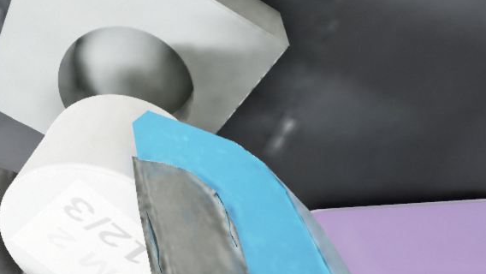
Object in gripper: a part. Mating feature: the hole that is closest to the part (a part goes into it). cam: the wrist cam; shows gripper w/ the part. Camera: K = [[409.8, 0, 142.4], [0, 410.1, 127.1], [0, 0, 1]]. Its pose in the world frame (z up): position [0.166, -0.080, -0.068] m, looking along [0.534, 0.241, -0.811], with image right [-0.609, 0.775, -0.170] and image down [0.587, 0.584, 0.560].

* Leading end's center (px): (123, 167)
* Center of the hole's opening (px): (124, 92)
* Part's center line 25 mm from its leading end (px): (93, 240)
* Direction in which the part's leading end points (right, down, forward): [0.19, -0.50, 0.85]
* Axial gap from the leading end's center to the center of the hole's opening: 32 mm
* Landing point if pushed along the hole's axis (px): (144, 102)
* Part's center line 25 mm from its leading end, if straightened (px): (97, 247)
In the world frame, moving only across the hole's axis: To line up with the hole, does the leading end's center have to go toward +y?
No
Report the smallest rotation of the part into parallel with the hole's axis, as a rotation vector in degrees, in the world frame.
[-4, 2, 0]
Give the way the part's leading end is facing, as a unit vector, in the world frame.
[0.04, 0.06, -1.00]
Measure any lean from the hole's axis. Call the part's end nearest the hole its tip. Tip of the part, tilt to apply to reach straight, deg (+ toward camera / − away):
3°
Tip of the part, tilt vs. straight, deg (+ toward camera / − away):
-3°
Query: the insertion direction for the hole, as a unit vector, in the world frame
[0.00, 0.00, -1.00]
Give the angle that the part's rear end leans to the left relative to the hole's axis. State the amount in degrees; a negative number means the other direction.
3
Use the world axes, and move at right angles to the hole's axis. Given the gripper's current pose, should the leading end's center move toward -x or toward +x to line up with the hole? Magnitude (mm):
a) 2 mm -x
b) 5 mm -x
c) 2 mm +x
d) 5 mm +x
c
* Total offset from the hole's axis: 7 mm
